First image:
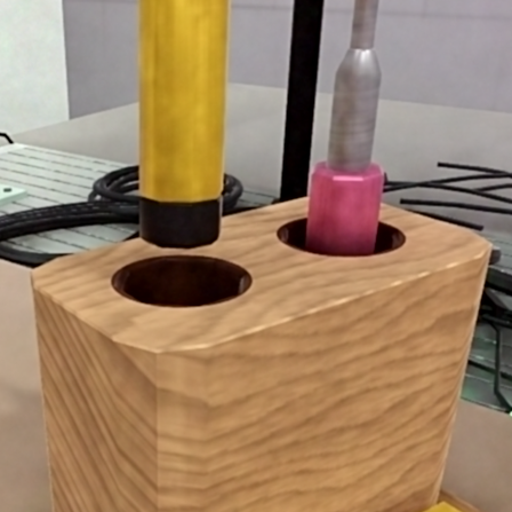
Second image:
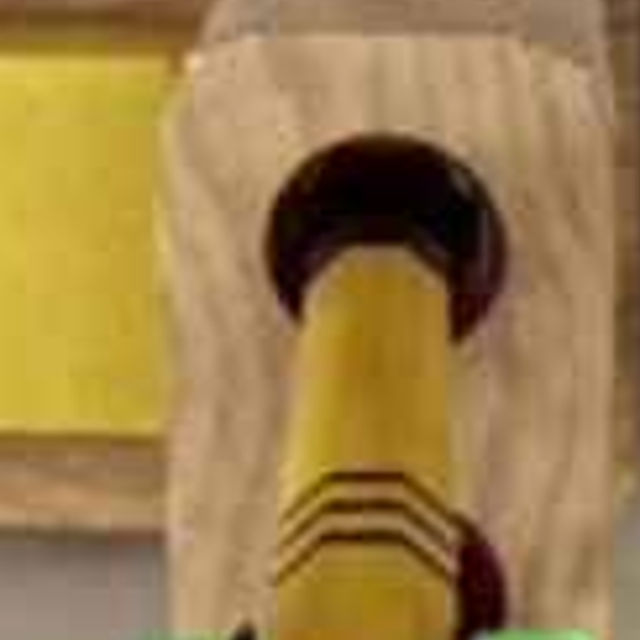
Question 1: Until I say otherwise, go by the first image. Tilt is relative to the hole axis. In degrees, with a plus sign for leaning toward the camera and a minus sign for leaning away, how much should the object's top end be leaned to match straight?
+5°
